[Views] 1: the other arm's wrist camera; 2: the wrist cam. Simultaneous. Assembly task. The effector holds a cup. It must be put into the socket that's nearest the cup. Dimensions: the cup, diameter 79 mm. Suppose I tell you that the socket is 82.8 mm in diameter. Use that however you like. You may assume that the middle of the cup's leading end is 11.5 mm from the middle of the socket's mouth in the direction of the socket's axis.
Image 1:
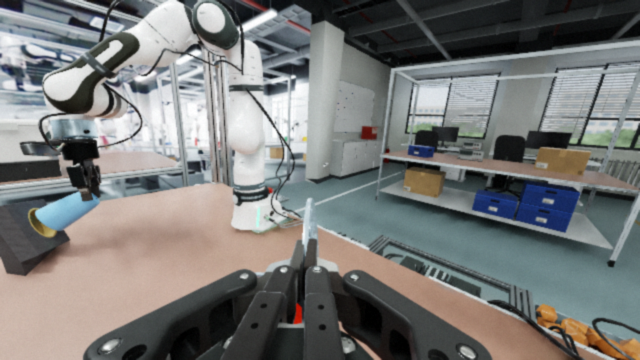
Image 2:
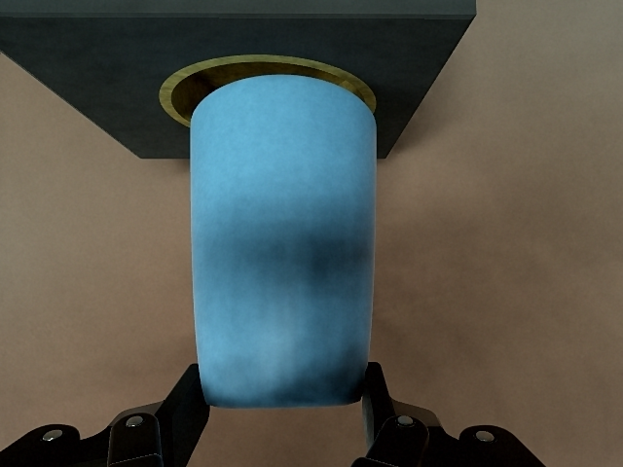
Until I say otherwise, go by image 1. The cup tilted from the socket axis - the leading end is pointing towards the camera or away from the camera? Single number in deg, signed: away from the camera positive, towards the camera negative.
-1

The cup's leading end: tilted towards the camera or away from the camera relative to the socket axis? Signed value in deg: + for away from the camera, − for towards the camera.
-1

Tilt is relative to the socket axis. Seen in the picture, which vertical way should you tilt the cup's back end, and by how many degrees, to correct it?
Down, 13°

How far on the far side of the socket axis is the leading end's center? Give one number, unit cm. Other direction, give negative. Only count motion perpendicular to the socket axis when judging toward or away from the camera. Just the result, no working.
0.63

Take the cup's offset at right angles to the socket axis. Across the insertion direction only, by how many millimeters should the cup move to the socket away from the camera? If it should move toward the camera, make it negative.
-6.3 mm
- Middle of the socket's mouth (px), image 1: (43, 222)
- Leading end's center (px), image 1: (50, 220)
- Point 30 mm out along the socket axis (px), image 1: (57, 217)
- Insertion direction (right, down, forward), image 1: [-0.81, 0.40, -0.43]
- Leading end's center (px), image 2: (284, 135)
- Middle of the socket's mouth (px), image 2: (270, 110)
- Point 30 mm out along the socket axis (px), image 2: (269, 177)
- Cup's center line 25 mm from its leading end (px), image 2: (284, 187)
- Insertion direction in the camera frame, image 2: [0.00, -0.99, 0.12]
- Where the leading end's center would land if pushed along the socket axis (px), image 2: (284, 110)
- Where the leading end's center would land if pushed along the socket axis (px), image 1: (44, 222)

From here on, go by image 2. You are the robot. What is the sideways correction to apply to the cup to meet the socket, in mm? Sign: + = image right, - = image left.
-6.3 mm

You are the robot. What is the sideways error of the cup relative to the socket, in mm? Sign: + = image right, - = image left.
+6.3 mm
